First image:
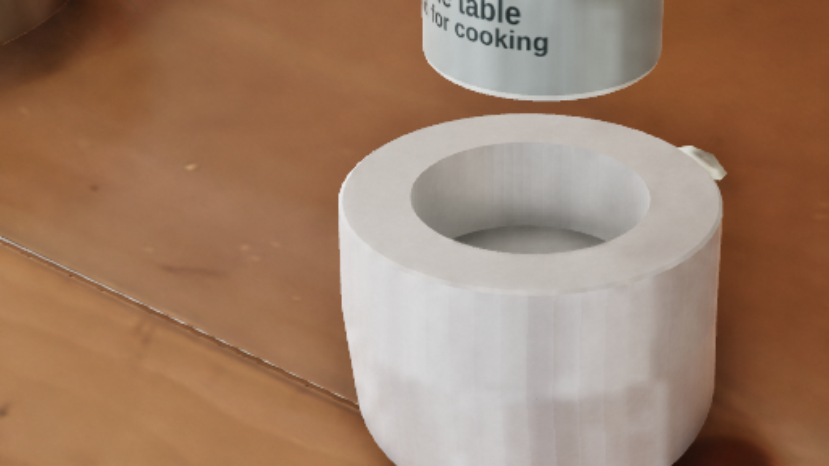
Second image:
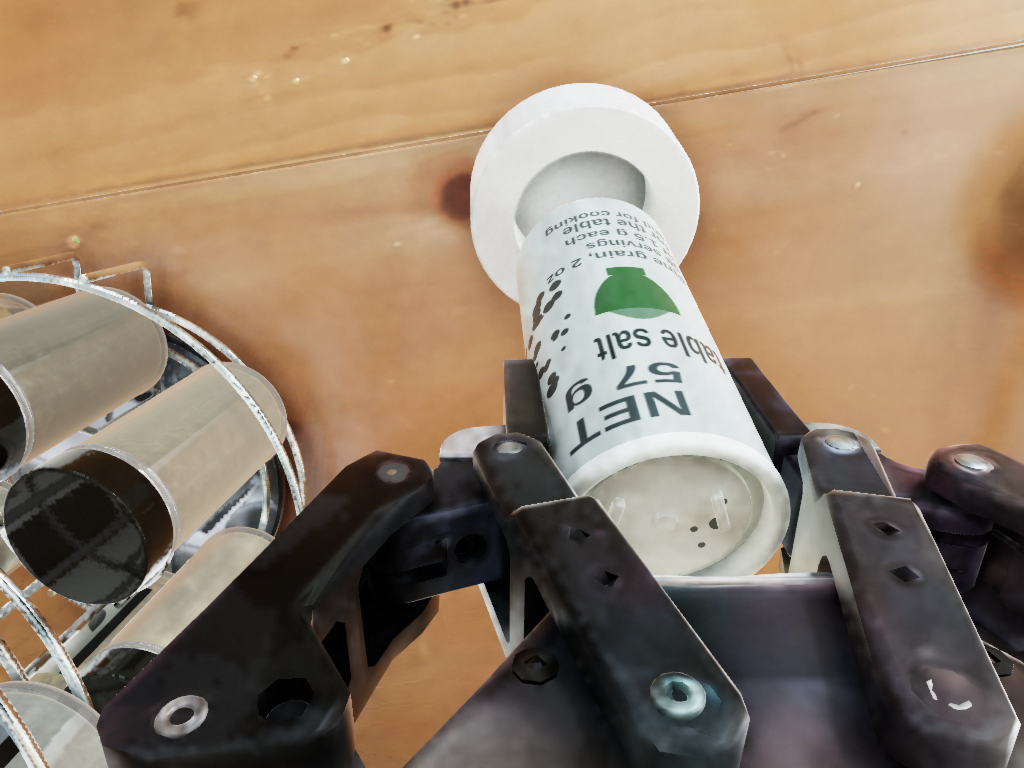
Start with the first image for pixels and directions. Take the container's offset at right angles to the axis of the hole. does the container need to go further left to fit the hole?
yes
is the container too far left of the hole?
no
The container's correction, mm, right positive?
-2 mm
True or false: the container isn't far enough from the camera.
True
